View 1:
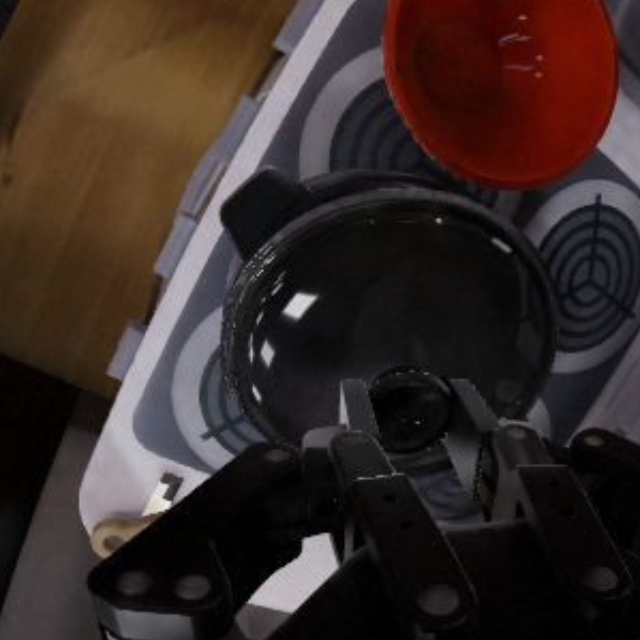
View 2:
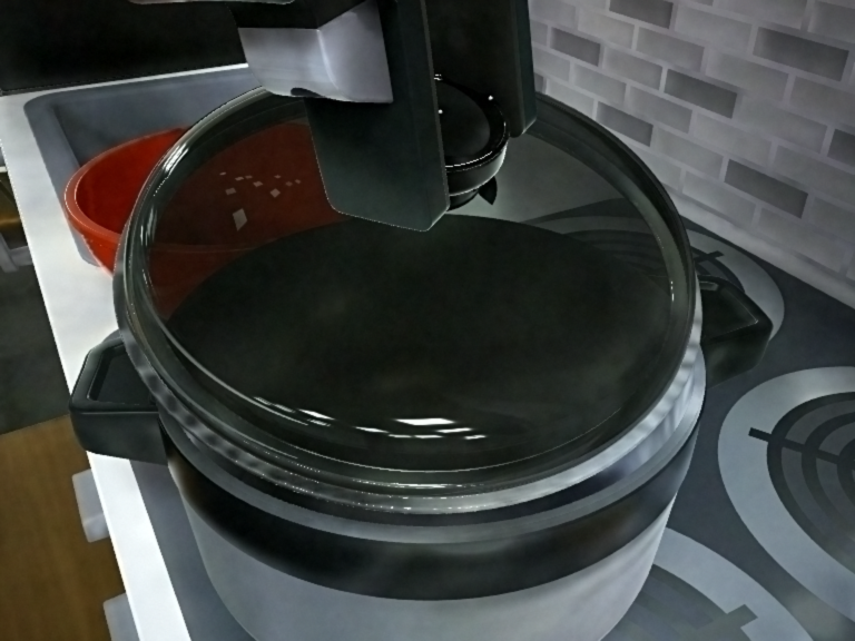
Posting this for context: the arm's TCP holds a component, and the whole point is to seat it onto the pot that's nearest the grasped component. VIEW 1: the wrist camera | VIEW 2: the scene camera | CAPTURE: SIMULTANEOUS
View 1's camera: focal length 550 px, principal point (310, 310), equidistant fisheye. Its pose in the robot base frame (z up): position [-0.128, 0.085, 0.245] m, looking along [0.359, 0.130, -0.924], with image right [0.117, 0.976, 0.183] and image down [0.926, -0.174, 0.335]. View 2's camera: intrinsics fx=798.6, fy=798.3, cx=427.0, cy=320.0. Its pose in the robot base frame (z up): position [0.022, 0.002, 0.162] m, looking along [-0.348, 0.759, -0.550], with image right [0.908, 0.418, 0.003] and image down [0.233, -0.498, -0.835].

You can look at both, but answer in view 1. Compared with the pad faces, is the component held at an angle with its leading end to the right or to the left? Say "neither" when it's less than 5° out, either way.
neither
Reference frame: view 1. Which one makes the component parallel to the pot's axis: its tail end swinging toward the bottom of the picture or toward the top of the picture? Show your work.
Leading end at (394, 351)
30 mm back along its center line: (406, 409)
If it were straight, that would be at (425, 391)
The difference has a component of 17.9 px toward the bottom of the picture
At about 2.86 px/mm, that's 17.9 / 2.86 = 6.3 mm
Its tail end leans asin(6.3 / 30) = 12° that way, so its leading end points toward the top of the picture
Final answer: up
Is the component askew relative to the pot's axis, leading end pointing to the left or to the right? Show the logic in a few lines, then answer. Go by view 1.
Leading end at (394, 351)
30 mm back along its center line: (406, 409)
If it were straight, that would be at (425, 391)
The difference has a component of 16.5 px to the left
At about 3.07 px/mm, that's 16.5 / 3.07 = 5.4 mm
Its tail end leans asin(5.4 / 30) = 10° that way, so its leading end points to the right
Final answer: right
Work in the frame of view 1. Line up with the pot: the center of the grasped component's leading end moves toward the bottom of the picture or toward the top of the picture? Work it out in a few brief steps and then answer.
Leading end at (394, 351), pot at (380, 333)
Gap along the axis ≈ 18.9 mm
Pushed straight on, it lands at (378, 331)
Its miss has a component of 2.4 px toward the top of the picture
Scale that way ≈ 2.43 px/mm
Offset = 2.4 / 2.43 = 1.0 mm
Final answer: down
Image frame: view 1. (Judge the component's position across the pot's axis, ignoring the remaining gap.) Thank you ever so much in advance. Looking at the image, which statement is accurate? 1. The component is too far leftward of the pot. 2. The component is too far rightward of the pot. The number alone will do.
1
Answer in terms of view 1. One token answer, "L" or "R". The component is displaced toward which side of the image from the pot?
L
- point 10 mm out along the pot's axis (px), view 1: (389, 344)
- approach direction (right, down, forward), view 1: [-0.18, -0.34, 0.92]
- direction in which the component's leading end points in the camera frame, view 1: [0.00, -0.53, 0.85]
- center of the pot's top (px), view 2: (420, 331)
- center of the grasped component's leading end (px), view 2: (414, 258)
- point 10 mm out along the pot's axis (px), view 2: (420, 293)
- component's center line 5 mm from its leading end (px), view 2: (416, 241)
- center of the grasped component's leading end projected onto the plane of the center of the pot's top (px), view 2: (414, 332)
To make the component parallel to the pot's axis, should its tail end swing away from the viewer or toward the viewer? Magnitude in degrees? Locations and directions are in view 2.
away, 15°
